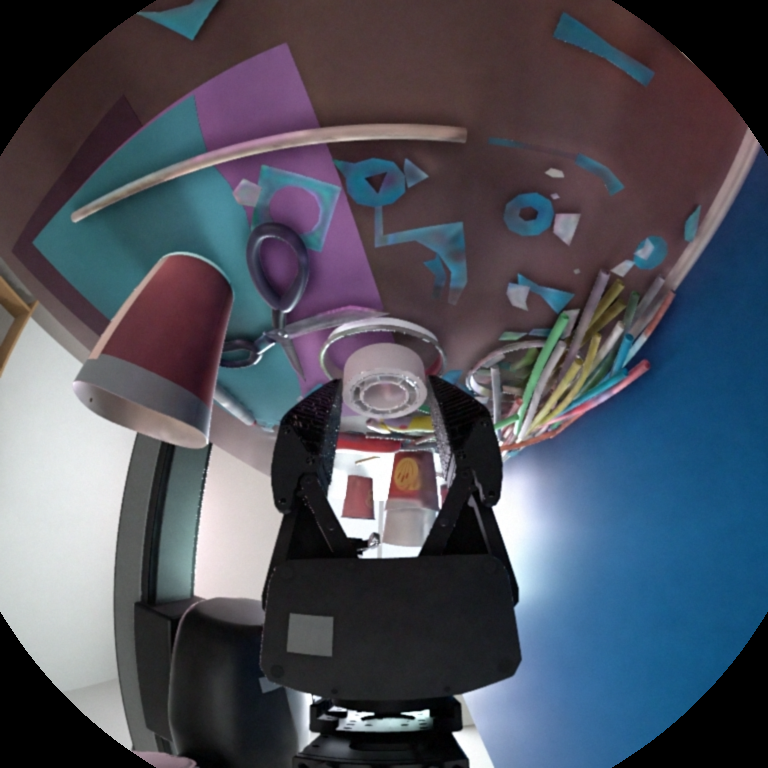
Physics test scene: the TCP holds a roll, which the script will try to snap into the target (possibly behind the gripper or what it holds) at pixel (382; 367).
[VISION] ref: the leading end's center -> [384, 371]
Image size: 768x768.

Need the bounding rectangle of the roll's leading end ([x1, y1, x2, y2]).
[344, 342, 423, 395]
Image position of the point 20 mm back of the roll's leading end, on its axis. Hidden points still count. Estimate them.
[384, 396]
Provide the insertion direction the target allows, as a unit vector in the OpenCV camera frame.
[0.03, -0.88, 0.47]
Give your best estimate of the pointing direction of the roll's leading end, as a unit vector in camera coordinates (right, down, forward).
[-0.02, -0.78, 0.63]
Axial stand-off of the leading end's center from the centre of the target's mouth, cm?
0.6 cm
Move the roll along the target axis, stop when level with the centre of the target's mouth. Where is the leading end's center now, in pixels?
[384, 364]
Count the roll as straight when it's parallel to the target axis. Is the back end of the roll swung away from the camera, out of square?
No
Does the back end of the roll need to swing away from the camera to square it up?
Yes
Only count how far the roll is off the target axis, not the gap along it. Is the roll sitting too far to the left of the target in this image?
No
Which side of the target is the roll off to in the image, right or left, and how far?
Right, 1 mm
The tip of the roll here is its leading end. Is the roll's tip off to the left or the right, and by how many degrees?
The left, 3°
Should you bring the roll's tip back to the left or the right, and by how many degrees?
The right, 3°
